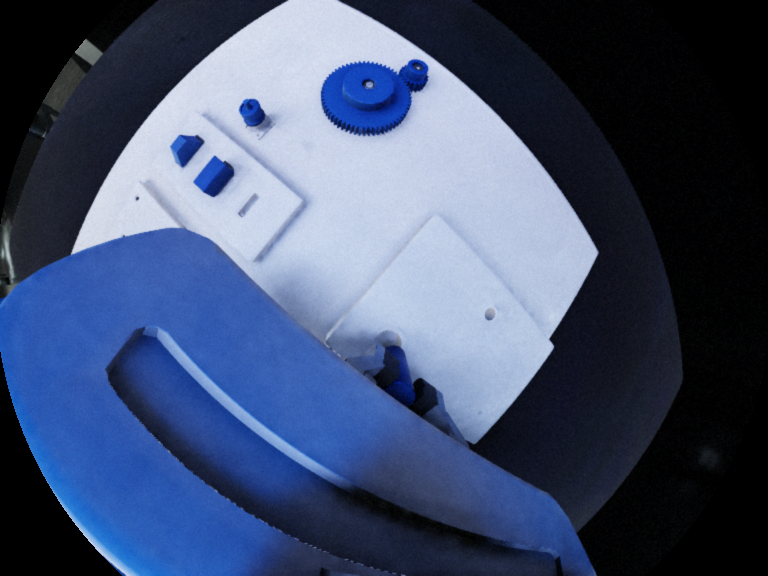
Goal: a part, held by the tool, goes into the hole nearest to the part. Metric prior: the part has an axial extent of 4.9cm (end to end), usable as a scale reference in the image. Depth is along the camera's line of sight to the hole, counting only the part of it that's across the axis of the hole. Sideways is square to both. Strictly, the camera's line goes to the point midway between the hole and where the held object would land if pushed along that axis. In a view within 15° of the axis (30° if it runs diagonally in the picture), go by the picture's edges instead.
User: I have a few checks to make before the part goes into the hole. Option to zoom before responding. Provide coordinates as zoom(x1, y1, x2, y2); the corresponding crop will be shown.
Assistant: zoom(350, 290, 460, 400)
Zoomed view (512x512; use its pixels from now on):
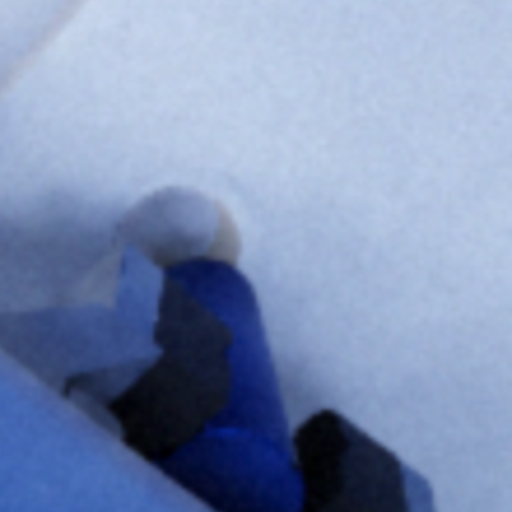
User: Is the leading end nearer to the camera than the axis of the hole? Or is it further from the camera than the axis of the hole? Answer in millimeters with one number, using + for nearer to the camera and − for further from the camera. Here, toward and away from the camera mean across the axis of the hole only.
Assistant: -8
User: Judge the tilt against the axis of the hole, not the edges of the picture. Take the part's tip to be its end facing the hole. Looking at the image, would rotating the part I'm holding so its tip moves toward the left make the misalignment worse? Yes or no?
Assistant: No
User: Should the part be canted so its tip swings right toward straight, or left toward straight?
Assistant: Left
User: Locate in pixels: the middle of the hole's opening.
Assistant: [177, 249]
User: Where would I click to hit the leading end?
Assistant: [199, 311]
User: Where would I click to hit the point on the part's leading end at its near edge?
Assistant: [171, 263]
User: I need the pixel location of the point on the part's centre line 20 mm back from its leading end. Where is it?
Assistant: [208, 374]
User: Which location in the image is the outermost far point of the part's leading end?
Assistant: [227, 357]
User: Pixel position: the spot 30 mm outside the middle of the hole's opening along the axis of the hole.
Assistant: [228, 331]
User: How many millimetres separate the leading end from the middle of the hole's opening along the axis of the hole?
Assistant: 3 mm
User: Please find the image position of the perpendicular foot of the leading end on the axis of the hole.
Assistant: [180, 255]
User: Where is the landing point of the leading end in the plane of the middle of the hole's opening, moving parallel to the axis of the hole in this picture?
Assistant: [196, 304]
